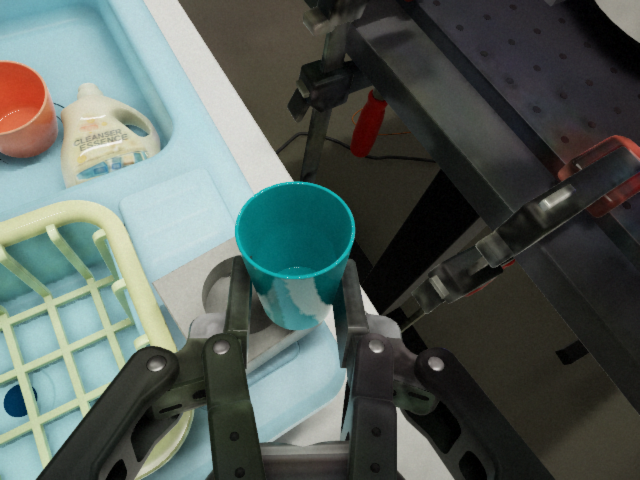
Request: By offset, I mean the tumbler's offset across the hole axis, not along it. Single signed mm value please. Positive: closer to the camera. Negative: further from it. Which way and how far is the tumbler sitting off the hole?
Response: 1.1
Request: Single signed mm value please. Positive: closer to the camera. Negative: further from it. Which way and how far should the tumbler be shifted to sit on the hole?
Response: -1.1
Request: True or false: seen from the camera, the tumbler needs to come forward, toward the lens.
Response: False
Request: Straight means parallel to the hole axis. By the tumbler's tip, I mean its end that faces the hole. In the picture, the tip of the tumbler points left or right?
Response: right
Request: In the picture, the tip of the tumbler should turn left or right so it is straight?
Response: left
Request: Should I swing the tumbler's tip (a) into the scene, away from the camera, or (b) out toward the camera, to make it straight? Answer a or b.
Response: a
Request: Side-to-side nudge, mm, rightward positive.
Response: -23.4 mm
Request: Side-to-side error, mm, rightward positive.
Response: 23.4 mm
